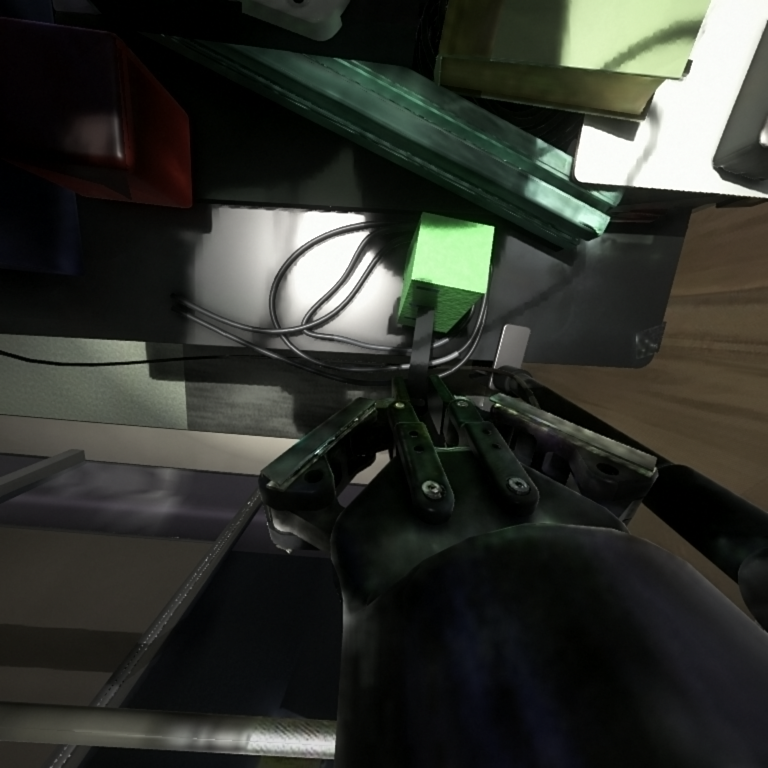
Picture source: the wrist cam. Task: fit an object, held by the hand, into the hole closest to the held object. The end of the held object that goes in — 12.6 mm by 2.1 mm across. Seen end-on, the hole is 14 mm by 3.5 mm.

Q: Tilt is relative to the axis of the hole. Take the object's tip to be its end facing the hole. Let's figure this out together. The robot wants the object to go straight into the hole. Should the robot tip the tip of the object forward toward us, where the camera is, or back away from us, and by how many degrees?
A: Forward toward us, 8 degrees.
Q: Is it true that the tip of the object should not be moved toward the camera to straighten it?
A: No
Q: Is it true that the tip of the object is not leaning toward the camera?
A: Yes
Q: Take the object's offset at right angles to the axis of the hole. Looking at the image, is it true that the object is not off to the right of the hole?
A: No
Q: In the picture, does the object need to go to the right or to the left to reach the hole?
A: It needs to go to the left.
